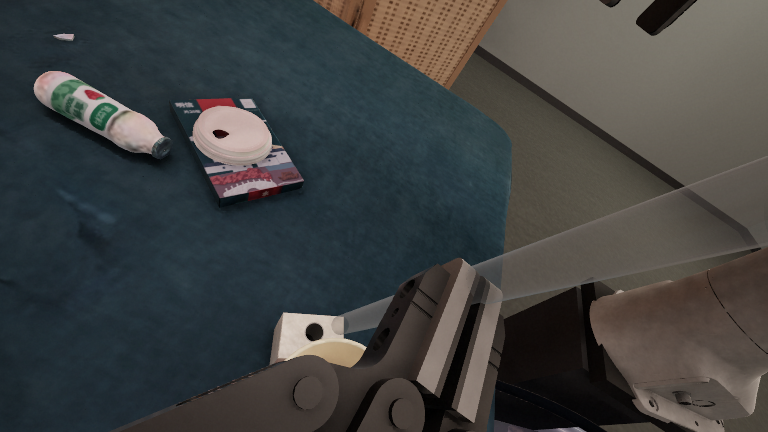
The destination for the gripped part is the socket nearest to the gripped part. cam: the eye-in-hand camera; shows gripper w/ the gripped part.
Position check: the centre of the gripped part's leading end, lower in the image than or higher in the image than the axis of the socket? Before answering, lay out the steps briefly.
Bottom at (340, 325), socket at (314, 332)
Gap along the axis ≈ 71.3 mm
Pushed straight in, it lands at (311, 352)
Its miss has a component of 20.5 px down in the image
Scale that way ≈ 1.33 px/mm
Offset = 20.5 / 1.33 = 15.4 mm
=> Lower
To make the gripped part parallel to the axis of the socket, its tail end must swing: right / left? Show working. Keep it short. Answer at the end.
Bottom at (340, 325)
50 mm back along its center line: (373, 315)
If it were straight, that would be at (371, 294)
The difference has a component of 3.7 px right
At about 1.95 px/mm, that's 3.7 / 1.95 = 1.9 mm
Its tail end leans asin(1.9 / 50) = 2° that way, so its bottom points left
=> Left
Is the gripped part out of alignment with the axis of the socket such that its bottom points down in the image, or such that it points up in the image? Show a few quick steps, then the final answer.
Bottom at (340, 325)
50 mm back along its center line: (373, 315)
If it were straight, that would be at (371, 294)
The difference has a component of 19.4 px down in the image
At about 2.01 px/mm, that's 19.4 / 2.01 = 9.7 mm
Its tail end leans asin(9.7 / 50) = 11° that way, so its bottom points up in the image
=> Up
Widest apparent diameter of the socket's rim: 18 px
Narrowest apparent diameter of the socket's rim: 18 px
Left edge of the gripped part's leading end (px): (331, 323)
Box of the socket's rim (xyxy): [305, 323, 323, 341]
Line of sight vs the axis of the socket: 20°
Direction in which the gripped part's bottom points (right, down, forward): [-0.44, 0.38, 0.81]
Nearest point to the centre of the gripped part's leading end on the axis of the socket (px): (342, 300)
